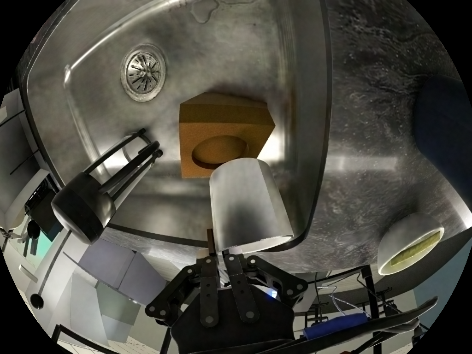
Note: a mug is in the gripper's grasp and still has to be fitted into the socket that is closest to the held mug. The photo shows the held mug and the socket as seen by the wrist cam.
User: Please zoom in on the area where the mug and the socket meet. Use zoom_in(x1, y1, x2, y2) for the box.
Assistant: zoom_in(150, 110, 320, 280)
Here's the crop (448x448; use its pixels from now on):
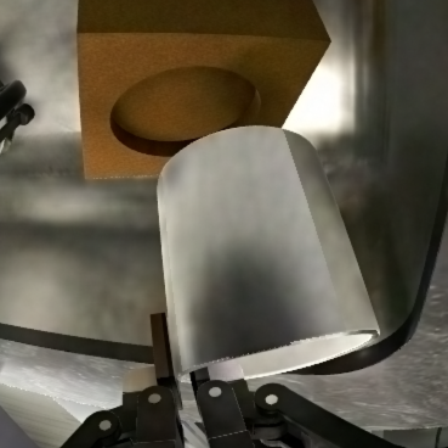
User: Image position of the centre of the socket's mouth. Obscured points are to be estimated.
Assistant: (186, 117)
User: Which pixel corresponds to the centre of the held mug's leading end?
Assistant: (238, 173)
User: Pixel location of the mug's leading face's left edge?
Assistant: (161, 188)
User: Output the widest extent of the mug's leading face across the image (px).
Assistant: 157 px
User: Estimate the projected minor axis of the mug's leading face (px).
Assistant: 83 px
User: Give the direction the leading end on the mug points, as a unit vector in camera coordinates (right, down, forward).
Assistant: [-0.17, -0.83, 0.52]
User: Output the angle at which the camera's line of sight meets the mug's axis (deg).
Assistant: 58°
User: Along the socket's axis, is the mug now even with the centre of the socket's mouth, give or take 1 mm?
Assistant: No
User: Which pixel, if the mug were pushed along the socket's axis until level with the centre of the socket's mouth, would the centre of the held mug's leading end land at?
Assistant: (223, 109)
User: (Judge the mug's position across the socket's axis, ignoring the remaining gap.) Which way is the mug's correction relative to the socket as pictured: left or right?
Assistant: Left
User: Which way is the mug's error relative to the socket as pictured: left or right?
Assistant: Right
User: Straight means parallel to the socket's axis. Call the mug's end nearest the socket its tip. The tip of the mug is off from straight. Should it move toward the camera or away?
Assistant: toward
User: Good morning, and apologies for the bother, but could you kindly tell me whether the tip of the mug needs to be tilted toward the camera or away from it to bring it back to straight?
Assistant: Toward
